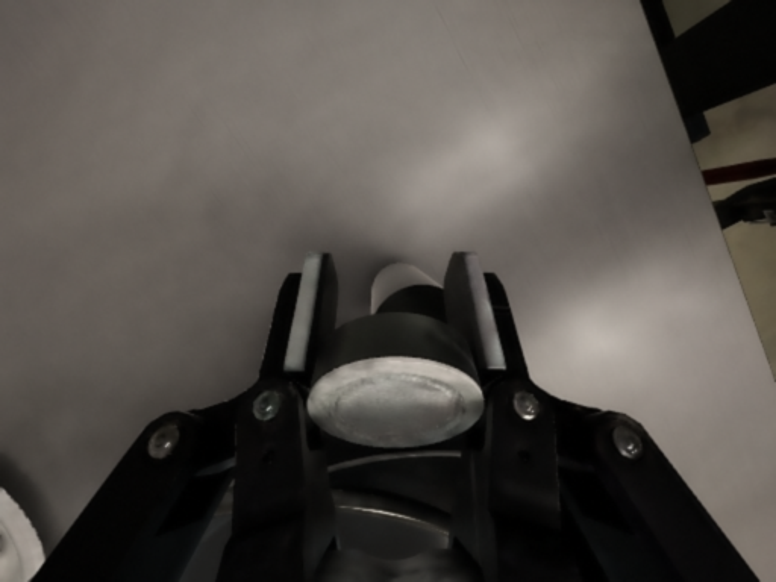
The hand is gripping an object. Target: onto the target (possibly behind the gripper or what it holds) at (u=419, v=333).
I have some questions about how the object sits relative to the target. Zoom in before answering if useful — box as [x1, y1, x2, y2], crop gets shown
[290, 210, 560, 480]
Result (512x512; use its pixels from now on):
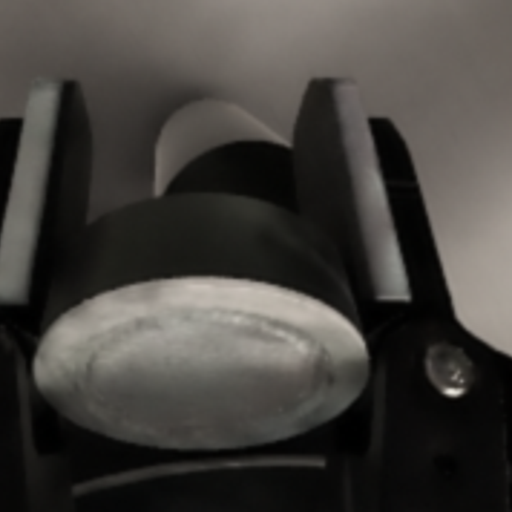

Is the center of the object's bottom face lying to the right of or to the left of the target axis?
left

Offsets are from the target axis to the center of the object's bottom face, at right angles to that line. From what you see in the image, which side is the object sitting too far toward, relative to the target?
The left

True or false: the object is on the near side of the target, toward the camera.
True

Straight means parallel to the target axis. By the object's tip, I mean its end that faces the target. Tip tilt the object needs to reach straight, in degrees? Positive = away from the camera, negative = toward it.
+26°

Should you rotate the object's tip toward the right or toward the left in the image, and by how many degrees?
Toward the left, 10°

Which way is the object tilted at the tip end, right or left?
Right

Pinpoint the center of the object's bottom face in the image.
(198, 295)

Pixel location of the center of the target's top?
(247, 232)

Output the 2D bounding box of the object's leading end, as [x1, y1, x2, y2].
[54, 193, 344, 366]

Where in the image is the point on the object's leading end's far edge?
(236, 364)

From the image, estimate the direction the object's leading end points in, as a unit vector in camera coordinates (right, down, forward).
[0.01, -0.64, 0.77]

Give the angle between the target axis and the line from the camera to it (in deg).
23

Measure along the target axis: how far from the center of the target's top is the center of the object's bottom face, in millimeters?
35 mm

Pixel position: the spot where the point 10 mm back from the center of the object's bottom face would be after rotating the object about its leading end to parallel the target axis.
(203, 334)

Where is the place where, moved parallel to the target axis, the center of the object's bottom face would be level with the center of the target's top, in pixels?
(187, 216)
